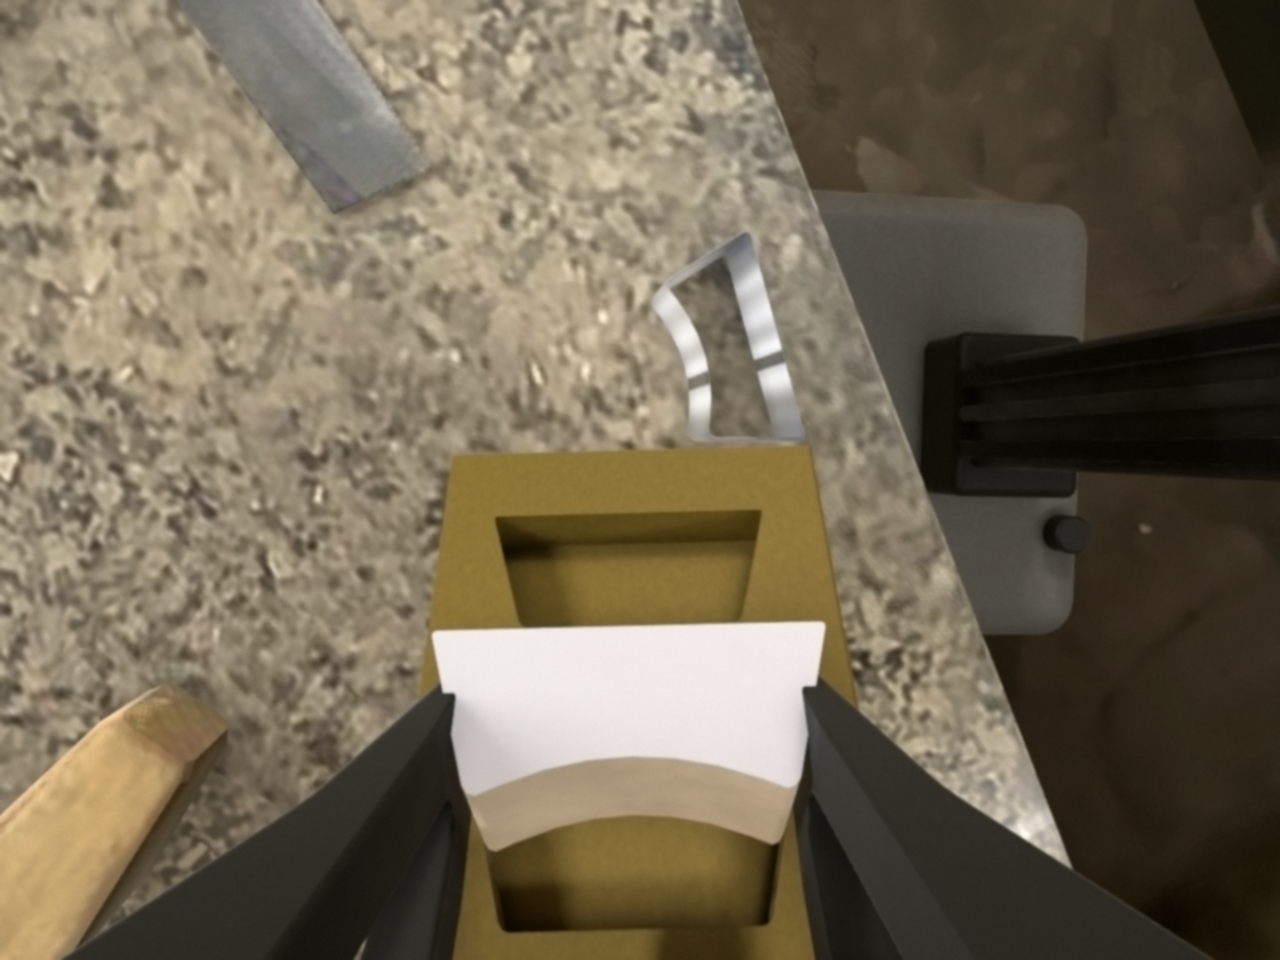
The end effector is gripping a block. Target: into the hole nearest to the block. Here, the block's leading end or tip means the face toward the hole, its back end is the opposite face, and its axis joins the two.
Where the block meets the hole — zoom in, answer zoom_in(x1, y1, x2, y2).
zoom_in(300, 290, 970, 960)
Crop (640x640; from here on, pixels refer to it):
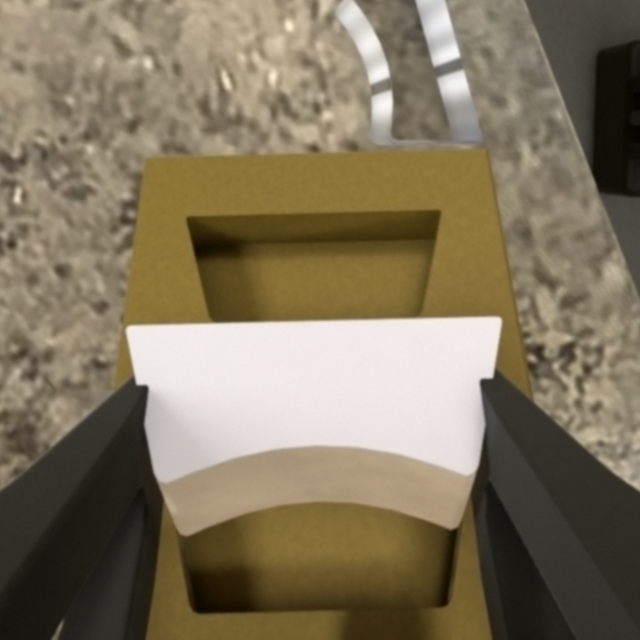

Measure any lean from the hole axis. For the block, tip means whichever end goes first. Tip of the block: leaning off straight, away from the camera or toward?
Toward

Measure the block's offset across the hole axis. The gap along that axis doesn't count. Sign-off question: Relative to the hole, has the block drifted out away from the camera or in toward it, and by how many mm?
Out away from the camera, 0.8 mm

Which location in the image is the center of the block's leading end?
(317, 455)

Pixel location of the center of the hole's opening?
(319, 526)

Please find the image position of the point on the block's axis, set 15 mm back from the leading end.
(315, 406)

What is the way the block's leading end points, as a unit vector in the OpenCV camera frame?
[0.01, 0.65, 0.76]

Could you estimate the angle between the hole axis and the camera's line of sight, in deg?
16.9°

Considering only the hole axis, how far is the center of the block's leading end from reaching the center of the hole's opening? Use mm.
28.0 mm

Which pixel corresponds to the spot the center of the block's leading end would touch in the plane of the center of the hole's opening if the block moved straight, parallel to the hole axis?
(321, 520)
